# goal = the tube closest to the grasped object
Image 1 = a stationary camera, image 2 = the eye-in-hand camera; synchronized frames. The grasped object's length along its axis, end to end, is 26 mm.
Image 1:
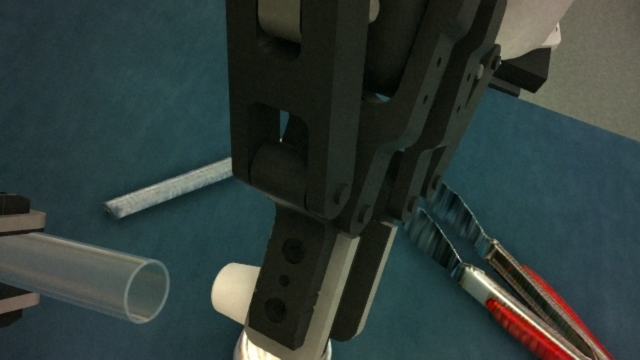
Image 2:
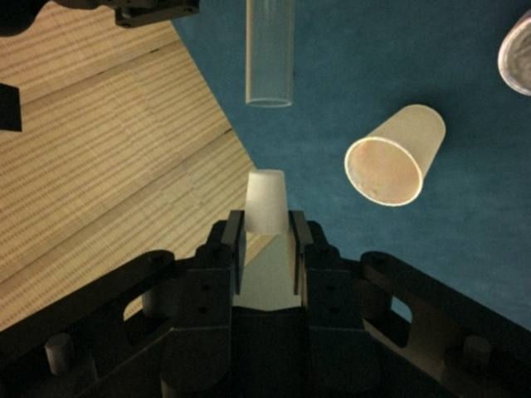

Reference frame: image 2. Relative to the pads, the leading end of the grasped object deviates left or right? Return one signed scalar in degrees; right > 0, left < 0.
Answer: 0
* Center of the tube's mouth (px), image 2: [269, 104]
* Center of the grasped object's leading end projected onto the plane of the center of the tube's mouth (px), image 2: [267, 101]
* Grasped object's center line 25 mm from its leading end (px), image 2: [266, 226]
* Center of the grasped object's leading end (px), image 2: [266, 171]
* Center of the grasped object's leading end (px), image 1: [225, 286]
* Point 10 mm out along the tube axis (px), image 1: [173, 298]
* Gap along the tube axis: 29.8 mm
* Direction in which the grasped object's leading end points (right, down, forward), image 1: [-0.88, -0.20, 0.43]
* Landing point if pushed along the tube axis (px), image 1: [149, 267]

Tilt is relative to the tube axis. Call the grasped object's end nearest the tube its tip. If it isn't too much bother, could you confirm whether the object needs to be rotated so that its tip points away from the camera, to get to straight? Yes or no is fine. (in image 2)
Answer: Yes

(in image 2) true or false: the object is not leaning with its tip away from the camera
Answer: true
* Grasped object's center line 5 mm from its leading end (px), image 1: [239, 291]
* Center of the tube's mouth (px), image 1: [149, 292]

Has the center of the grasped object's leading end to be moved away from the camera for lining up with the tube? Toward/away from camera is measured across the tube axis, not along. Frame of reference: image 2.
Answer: Yes

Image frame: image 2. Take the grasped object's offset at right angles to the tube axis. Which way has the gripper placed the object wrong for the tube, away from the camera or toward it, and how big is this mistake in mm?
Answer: Toward the camera, 8.2 mm.
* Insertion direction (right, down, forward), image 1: [-0.89, -0.13, 0.44]

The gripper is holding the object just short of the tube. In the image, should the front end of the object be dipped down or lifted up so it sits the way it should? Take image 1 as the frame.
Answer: down

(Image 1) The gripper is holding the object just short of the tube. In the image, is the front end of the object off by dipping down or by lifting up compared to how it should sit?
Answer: up

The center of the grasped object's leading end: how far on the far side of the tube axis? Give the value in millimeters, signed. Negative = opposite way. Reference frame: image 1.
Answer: -3.3

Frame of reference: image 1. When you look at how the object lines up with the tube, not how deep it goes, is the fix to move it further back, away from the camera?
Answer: Yes
